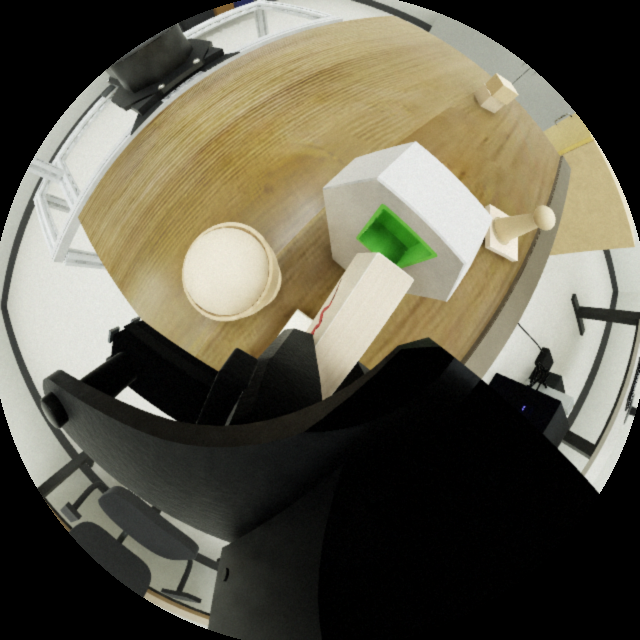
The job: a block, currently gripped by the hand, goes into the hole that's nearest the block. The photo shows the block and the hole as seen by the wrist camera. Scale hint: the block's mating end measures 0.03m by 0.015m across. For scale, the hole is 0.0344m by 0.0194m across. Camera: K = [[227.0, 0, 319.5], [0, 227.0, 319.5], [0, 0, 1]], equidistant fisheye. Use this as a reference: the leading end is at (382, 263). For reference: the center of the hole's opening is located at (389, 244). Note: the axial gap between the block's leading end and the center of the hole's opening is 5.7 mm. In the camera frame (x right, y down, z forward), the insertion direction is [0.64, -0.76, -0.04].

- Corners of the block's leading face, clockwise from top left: (357, 252), (378, 251), (415, 279), (385, 272)
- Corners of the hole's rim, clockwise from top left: (383, 208), (432, 254), (392, 269), (358, 238)
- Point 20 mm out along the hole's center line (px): (354, 286)
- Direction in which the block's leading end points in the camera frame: [0.54, -0.82, -0.21]
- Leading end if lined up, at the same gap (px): (379, 256)
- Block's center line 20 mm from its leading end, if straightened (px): (347, 305)
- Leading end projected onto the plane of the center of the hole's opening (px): (391, 252)

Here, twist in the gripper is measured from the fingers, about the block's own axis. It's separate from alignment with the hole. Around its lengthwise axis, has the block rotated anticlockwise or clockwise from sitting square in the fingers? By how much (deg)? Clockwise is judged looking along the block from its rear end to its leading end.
0 degrees

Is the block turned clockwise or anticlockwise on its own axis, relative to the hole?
Clockwise

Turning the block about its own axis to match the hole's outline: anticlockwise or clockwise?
Anticlockwise

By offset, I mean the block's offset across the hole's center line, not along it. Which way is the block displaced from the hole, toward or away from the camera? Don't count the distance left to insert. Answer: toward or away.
away

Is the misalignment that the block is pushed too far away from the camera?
Yes

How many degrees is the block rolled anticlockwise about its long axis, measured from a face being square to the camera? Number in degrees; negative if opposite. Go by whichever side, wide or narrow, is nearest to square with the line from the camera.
-16

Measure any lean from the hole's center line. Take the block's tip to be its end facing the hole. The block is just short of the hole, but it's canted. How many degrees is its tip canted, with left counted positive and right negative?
+6°

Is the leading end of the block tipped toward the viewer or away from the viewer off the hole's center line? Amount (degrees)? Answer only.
10 degrees toward

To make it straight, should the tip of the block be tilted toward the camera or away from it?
The tip should be tilted 10° away from the camera.
